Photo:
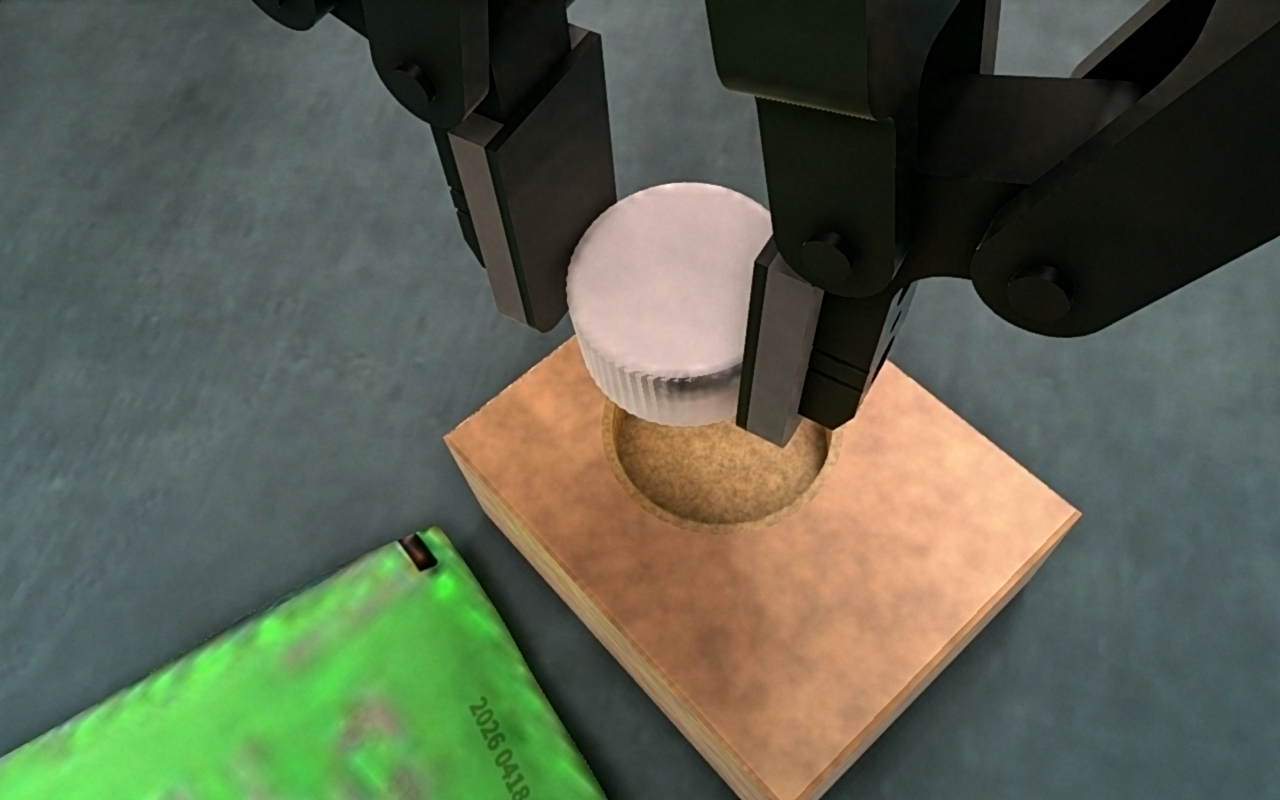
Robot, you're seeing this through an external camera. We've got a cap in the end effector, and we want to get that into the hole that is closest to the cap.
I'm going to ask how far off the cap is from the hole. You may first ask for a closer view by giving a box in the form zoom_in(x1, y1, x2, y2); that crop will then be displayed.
zoom_in(480, 150, 900, 570)
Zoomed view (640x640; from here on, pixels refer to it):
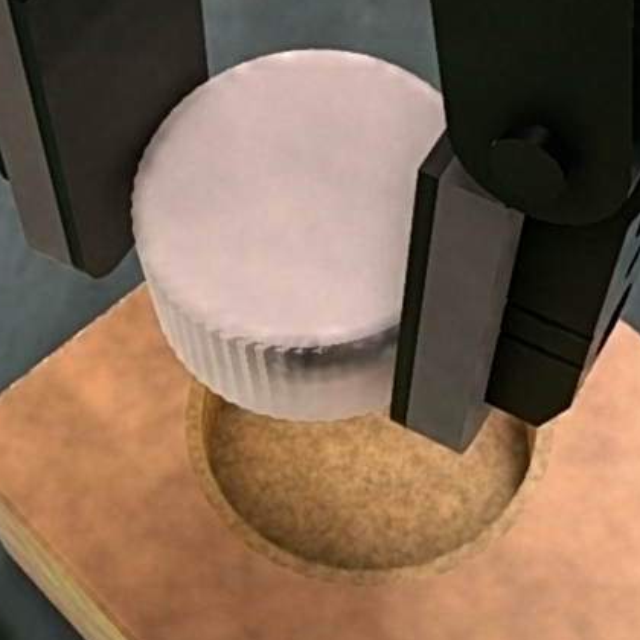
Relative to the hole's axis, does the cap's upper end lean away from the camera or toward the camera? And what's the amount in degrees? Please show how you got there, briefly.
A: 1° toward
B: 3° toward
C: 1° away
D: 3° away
Lower end at x=316, y=278
10 mm back along its center line: x=311, y=224
If it were straight, that would be at x=312, y=218
The difference has a component of 5.4 px toward the camera
At about 8.98 px/mm, that's 5.4 / 8.98 = 0.6 mm
Its upper end leans asin(0.6 / 10) = 3° that way, so its lower end points away from the camera
Answer: B
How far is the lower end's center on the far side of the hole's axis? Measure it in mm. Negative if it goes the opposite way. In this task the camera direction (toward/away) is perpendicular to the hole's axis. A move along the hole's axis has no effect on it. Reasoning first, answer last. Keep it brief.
Lower end at x=316, y=278, hole at x=367, y=414
Gap along the axis ≈ 26.7 mm
Pushed straight in, it lands at x=326, y=407
Its miss has a component of 8.7 px away from the camera
Scale that way ≈ 7.85 px/mm
Offset = 8.7 / 7.85 = 1.1 mm
Answer: 1.1
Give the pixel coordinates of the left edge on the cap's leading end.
x=154, y=287
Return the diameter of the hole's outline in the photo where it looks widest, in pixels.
335 px
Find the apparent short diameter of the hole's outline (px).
294 px
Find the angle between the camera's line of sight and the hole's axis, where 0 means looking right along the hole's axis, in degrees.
28°
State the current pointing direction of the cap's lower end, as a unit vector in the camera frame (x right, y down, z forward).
[0.09, 0.43, 0.90]
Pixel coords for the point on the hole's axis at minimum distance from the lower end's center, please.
x=365, y=285
